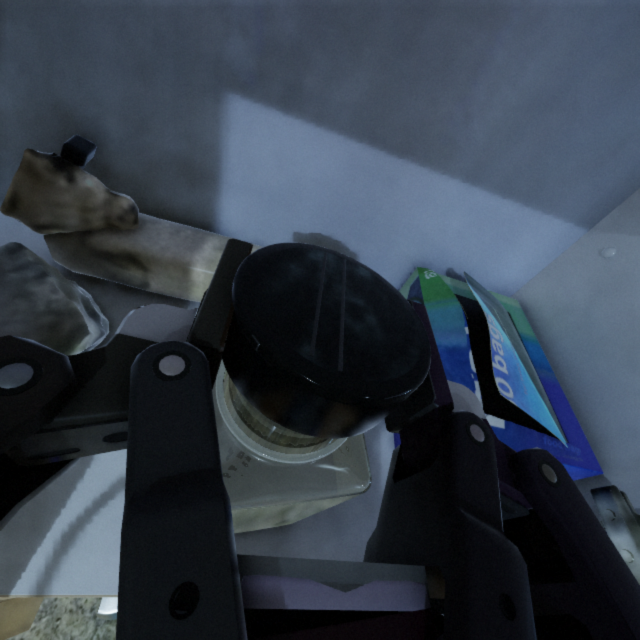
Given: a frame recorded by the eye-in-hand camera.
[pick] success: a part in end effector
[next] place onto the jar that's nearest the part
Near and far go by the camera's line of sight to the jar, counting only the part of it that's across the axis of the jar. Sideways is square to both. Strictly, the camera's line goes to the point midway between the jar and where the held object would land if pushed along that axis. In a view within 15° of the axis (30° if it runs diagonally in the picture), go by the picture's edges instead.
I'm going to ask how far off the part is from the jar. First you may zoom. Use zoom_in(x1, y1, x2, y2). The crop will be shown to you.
zoom_in(150, 240, 440, 530)
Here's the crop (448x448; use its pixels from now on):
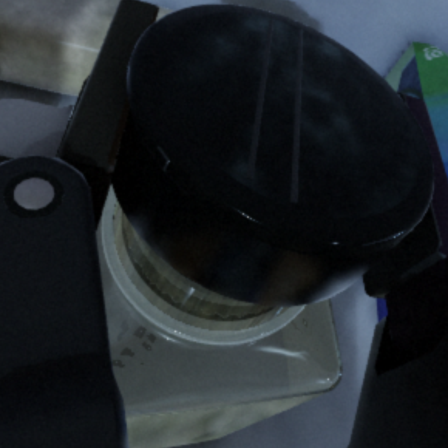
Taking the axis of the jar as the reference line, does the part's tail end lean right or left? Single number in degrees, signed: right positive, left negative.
1
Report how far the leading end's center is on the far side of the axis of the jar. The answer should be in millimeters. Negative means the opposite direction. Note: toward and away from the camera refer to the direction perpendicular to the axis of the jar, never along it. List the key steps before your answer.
Leading end at x=253, y=169, jar at x=239, y=189
Gap along the axis ≈ 13.7 mm
Pushed straight on, it lands at x=234, y=203
Its miss has a component of 14.4 px to the near side
Scale that way ≈ 3.87 px/mm
Offset = 14.4 / 3.87 = 3.7 mm
Answer: -3.7
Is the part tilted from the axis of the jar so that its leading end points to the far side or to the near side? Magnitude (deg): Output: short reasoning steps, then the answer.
If it were straight, the part would be seen about 37° from end-on
It's seen about 46° from end-on
Its tail end leans 46 - 37 = 9° to the far side, so its leading end points to the near side
Answer: near side, 9°
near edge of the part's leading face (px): x=190, y=282
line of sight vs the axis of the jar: 34°
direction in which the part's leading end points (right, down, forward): [-0.39, 0.68, 0.63]
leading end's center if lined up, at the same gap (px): x=258, y=155
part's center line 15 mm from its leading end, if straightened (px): x=279, y=122
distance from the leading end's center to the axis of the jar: 3.7 mm
